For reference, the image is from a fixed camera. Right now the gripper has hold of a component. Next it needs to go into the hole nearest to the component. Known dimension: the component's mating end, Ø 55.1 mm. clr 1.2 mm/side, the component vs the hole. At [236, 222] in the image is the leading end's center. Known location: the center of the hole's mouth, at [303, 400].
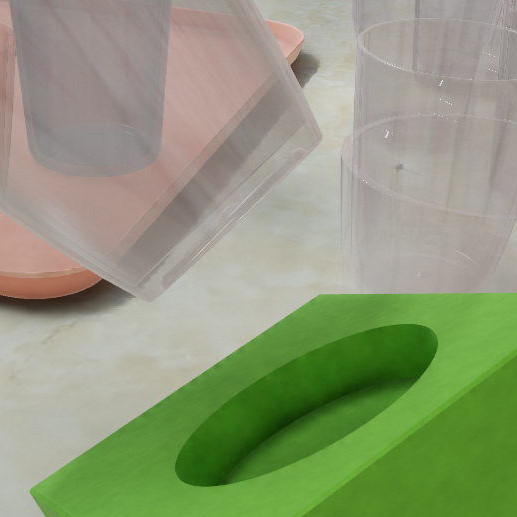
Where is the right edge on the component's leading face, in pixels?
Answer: [325, 137]
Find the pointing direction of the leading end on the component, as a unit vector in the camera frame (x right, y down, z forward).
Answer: [0.69, 0.72, 0.13]
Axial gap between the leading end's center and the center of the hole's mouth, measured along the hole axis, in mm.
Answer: 35.1 mm
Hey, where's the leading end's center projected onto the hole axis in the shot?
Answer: [217, 244]
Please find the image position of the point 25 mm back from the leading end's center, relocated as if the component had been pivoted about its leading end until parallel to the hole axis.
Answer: [174, 108]
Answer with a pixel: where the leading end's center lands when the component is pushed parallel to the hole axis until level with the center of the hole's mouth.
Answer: [316, 370]
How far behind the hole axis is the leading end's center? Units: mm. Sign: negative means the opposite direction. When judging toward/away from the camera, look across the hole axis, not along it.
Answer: 13.3
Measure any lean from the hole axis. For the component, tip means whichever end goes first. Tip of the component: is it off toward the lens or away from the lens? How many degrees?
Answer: Toward the lens, 8°
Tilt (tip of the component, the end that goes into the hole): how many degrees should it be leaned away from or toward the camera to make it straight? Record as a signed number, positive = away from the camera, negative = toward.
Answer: 8°
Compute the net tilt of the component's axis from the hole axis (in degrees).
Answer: 17
